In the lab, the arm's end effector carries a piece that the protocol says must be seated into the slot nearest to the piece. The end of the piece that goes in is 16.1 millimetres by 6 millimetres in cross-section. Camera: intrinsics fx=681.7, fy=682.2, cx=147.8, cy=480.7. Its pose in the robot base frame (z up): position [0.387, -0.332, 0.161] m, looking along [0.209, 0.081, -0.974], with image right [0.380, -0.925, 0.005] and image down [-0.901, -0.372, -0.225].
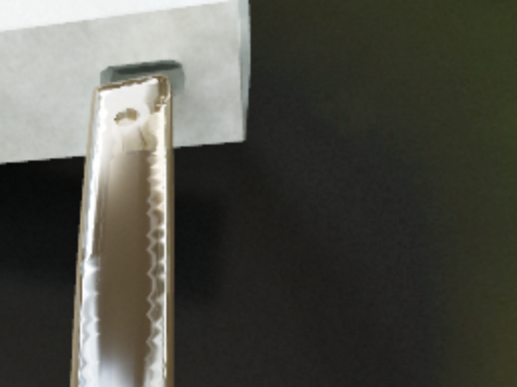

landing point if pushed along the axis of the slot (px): [133, 83]
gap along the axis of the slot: 1.9 mm
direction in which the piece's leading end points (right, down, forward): [0.01, -0.88, 0.47]

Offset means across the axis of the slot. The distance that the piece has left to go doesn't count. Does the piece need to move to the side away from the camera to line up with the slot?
No

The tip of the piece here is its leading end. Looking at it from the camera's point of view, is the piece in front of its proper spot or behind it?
behind
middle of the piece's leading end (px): [132, 88]

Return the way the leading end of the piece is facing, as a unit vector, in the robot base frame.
[0.89, 0.36, -0.27]
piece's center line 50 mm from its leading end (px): [126, 276]
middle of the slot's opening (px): [142, 81]

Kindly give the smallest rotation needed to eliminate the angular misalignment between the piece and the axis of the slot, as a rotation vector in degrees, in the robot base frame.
[-3, 3, -6]

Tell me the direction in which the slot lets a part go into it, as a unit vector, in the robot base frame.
[0.91, 0.25, -0.33]

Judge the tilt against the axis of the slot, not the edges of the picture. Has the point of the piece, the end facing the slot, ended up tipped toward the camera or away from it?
Toward the camera

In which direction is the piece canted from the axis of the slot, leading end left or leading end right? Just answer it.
left

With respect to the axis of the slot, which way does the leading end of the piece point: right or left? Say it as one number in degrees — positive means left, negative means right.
7
